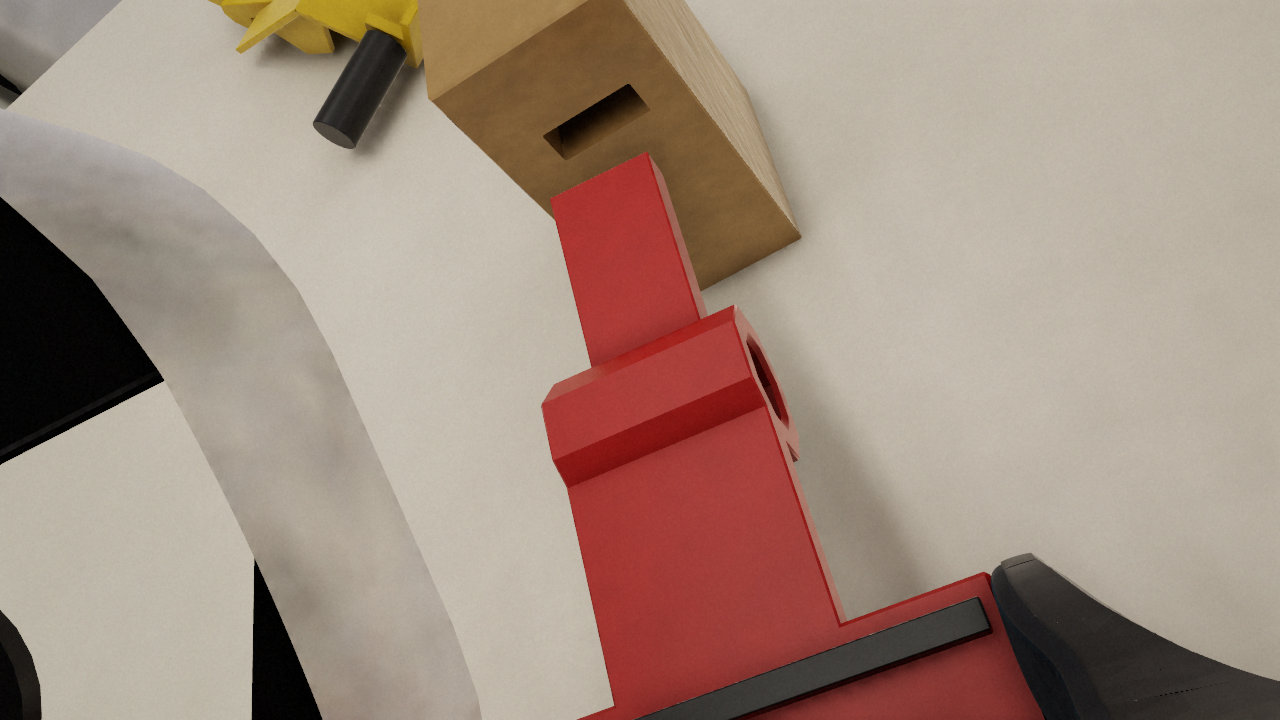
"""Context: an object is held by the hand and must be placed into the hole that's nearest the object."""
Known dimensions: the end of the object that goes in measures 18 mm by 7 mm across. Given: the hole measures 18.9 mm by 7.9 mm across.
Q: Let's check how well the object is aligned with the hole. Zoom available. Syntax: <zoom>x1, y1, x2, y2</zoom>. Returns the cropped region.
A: <zoom>310, 0, 1010, 700</zoom>
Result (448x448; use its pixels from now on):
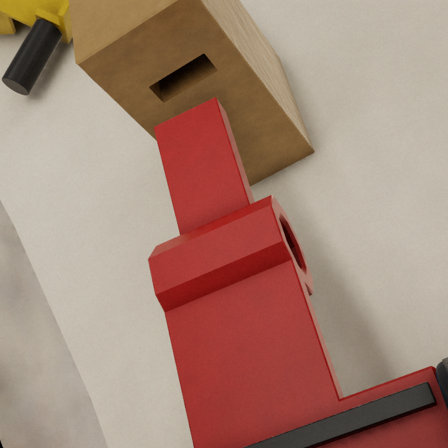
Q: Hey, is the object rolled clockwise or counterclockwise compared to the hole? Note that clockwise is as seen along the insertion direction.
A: clockwise
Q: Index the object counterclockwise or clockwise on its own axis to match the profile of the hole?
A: counterclockwise
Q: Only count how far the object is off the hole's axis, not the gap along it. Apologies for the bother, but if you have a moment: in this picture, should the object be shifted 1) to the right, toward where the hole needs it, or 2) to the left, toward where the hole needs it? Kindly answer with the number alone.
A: 1
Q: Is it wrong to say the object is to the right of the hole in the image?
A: Yes
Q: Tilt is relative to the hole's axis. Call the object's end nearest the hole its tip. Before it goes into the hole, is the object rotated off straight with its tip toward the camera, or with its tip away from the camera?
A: It's rotated with its tip toward the camera.
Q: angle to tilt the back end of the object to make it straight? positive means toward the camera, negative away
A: +5°
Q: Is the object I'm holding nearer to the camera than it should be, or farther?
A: It's nearer than it should be.
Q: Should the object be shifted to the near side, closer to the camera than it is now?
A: No
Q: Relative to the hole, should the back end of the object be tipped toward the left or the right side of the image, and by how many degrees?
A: Toward the left side, 2 degrees
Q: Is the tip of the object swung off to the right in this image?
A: No.
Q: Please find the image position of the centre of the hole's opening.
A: [183, 78]
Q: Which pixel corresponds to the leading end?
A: [189, 118]
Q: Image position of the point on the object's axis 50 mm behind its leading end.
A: [236, 285]
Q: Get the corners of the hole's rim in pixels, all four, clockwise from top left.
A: [148, 87], [204, 53], [218, 70], [163, 103]
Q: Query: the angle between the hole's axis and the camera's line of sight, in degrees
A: 41°
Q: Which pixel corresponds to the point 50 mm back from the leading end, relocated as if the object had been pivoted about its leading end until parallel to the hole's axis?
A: [227, 277]
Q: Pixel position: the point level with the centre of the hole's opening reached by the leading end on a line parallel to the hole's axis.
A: [175, 60]
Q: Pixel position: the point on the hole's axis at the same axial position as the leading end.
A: [197, 136]
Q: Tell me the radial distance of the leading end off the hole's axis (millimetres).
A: 7.0 mm
